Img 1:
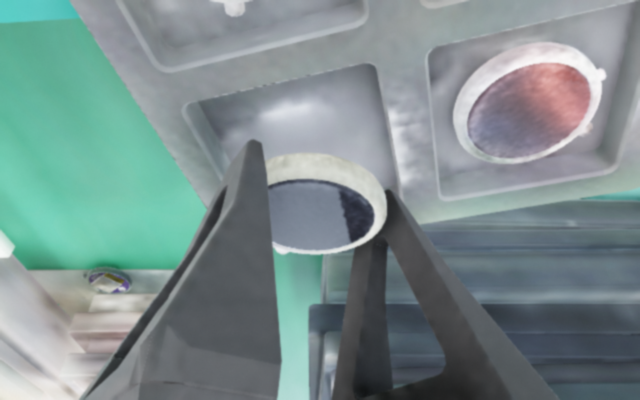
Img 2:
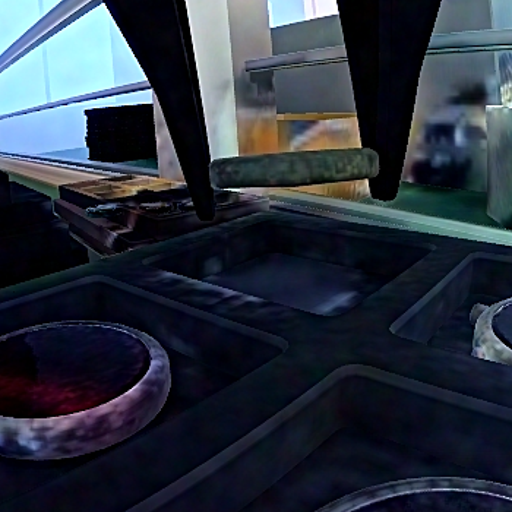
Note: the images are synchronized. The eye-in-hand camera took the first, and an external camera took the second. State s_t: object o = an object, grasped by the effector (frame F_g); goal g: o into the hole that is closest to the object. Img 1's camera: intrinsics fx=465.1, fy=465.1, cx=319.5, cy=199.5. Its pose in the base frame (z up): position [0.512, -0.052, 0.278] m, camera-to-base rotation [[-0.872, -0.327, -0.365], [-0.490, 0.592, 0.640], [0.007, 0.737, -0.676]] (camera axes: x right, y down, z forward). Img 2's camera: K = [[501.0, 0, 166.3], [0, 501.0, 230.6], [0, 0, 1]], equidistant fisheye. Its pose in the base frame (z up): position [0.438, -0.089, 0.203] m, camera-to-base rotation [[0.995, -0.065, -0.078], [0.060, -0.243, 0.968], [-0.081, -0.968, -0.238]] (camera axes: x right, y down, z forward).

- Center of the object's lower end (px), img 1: (311, 197)
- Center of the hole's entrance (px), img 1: (303, 162)
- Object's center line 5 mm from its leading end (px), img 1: (310, 210)
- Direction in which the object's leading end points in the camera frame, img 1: [0.04, -0.81, 0.59]
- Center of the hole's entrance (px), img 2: (293, 254)
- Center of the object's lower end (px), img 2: (294, 184)
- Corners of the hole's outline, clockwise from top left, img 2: (136, 261), (270, 219), (439, 245), (334, 318)
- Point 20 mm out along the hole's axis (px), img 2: (291, 184)
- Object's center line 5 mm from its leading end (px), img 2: (293, 165)
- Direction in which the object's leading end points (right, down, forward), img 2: [0.09, 0.99, 0.12]
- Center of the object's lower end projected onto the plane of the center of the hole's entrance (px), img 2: (296, 259)
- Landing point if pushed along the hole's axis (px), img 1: (311, 152)
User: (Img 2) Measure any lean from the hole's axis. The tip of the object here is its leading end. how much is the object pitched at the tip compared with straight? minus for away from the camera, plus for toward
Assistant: +7°
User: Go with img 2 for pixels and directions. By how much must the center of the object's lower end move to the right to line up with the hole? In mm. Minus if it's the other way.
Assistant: -1
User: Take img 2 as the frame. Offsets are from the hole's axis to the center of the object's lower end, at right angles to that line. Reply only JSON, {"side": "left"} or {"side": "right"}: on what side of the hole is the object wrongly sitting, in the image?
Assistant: {"side": "right"}
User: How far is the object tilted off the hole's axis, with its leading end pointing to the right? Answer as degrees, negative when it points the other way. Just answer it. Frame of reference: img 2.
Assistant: 2
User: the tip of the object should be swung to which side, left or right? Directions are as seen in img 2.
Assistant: left
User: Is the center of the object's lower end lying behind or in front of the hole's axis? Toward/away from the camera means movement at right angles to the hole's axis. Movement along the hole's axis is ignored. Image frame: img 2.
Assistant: In front
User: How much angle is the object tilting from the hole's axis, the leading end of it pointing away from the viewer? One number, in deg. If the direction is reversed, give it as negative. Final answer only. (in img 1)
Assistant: -7
